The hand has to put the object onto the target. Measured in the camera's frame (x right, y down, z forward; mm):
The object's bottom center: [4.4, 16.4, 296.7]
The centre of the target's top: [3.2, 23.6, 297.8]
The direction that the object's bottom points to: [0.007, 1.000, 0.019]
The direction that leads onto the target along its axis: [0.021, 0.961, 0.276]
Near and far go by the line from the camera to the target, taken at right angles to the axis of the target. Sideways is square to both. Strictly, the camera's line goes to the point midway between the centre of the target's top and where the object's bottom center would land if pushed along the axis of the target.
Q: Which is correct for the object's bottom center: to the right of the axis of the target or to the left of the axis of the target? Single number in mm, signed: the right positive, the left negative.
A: 1.3
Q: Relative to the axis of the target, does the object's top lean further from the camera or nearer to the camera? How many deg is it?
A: Further, 15 degrees
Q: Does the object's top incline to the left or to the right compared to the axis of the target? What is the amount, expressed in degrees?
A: Right, 1 degree
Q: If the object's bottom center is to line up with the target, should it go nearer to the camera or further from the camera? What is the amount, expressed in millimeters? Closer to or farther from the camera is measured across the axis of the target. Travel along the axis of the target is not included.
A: Nearer, 0.9 mm
